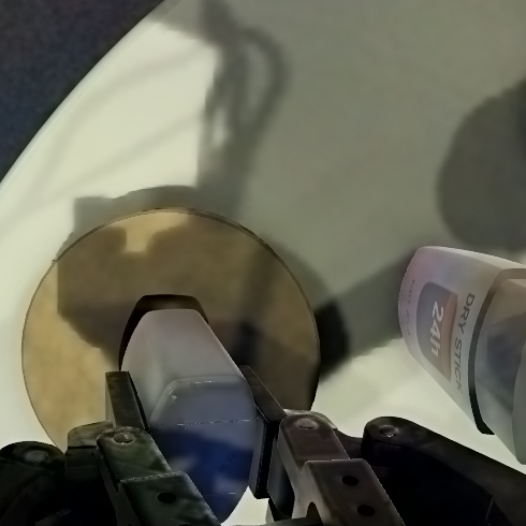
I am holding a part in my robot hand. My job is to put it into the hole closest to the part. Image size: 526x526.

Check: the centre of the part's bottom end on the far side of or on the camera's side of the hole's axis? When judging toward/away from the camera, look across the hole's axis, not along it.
camera's side
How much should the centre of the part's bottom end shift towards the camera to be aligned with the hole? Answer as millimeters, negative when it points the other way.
-3
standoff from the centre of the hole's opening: 23 mm
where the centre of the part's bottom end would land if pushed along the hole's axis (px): x=174, y=358
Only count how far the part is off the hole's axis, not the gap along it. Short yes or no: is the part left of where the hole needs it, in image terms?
No
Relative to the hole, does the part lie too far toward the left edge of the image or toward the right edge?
It lies too far toward the right edge.
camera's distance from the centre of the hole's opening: 20.4 cm
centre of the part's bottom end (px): x=168, y=378
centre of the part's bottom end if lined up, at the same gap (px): x=160, y=387
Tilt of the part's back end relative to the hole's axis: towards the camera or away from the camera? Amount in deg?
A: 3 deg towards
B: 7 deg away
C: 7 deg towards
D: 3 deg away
B
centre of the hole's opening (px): x=167, y=366
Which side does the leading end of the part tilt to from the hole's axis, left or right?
left
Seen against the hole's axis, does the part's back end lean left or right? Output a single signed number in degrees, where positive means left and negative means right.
-19
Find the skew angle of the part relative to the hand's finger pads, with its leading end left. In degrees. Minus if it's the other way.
1
